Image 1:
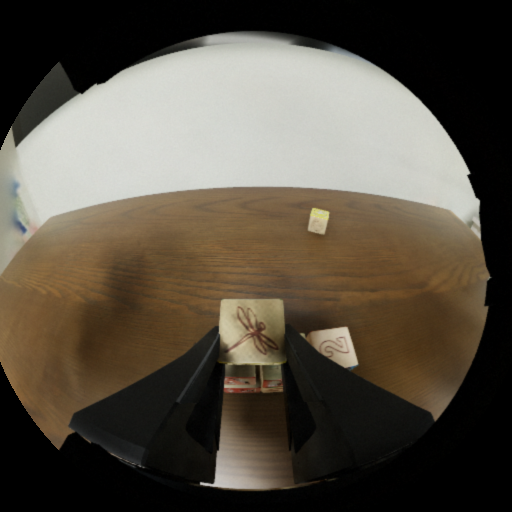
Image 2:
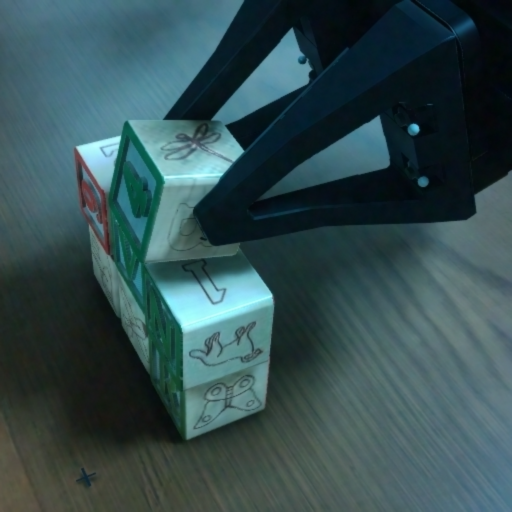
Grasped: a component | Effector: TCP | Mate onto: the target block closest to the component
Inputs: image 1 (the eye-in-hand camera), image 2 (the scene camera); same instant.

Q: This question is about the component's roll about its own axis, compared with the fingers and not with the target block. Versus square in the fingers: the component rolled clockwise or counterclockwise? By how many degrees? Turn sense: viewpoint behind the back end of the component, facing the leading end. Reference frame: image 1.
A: Clockwise, 1°
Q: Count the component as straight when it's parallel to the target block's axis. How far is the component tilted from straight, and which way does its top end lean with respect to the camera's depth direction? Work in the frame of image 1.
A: 13 degrees, top end toward the camera
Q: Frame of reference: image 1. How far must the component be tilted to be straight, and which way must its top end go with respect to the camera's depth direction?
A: 13 degrees, top end away from the camera
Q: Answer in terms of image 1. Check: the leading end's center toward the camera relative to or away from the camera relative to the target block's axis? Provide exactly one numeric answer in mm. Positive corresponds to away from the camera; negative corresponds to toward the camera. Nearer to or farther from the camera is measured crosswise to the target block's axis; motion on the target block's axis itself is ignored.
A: 3.1
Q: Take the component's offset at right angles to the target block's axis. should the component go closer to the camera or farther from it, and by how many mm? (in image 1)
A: closer to the camera, 3.1 mm
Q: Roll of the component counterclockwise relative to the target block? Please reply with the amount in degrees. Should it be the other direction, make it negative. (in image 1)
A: -1
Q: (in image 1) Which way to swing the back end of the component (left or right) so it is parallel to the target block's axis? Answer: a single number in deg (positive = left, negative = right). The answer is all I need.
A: -4
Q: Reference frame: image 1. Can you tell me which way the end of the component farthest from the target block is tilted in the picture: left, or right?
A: Left
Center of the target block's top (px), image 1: (230, 354)
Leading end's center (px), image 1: (253, 340)
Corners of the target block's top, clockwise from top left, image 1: (210, 332), (254, 332), (254, 377), (205, 375)
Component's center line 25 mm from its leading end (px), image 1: (252, 332)
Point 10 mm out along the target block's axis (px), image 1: (228, 348)
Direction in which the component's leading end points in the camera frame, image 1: [0.01, 0.56, 0.83]
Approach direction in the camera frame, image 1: [0.00, 0.74, 0.67]
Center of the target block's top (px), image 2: (207, 279)
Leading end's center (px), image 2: (170, 230)
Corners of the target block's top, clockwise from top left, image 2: (141, 262), (232, 236), (275, 296), (179, 327)
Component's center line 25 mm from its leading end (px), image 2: (189, 160)
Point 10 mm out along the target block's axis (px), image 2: (208, 254)
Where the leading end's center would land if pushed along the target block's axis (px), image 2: (171, 254)
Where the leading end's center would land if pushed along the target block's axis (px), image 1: (253, 345)
